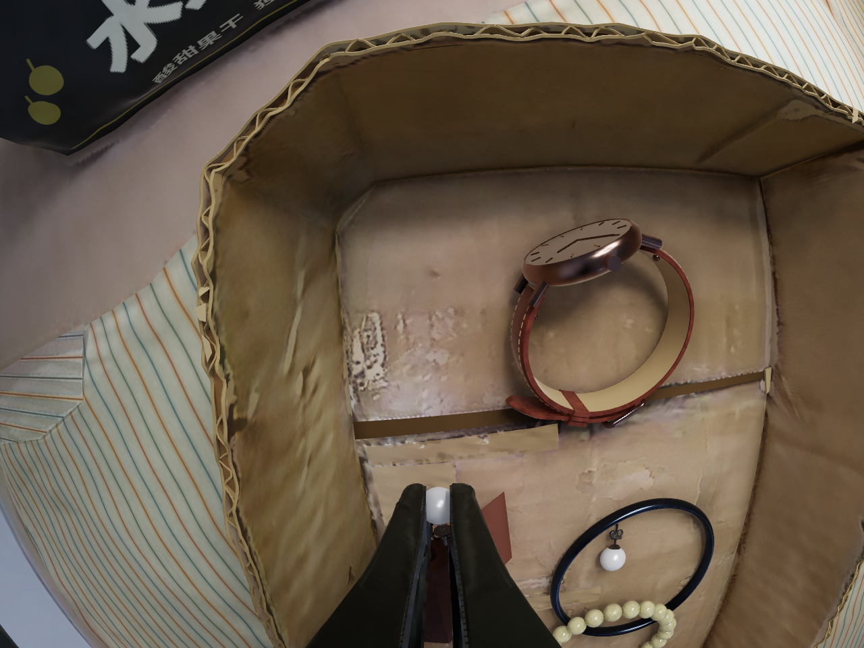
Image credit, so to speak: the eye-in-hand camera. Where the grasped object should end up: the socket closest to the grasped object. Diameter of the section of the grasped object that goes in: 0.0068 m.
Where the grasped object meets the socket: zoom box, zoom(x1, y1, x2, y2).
zoom(360, 470, 510, 620)
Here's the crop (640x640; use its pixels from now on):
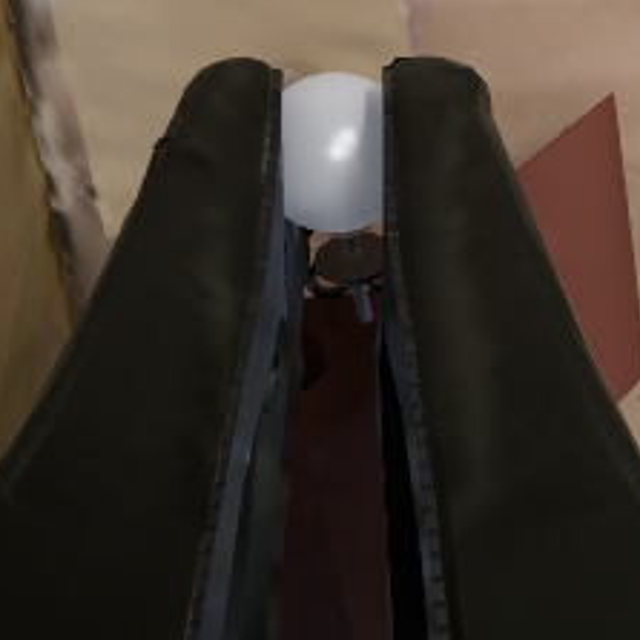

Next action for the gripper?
Swing the grasped object's tail end 5.6° to the far side, pivoting on its leading end. Move the grasped object 6.6 mm left and 2.3 mm to the far side. Then push it straight in.
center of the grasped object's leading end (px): [365, 321]
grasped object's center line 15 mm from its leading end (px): [331, 132]
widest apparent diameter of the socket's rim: 129 px
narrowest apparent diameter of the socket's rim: 74 px
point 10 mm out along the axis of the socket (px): [235, 240]
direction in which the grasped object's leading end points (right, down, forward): [0.15, 0.97, 0.19]
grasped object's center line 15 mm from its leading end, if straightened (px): [324, 119]
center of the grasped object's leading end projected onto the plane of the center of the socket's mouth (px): [374, 364]
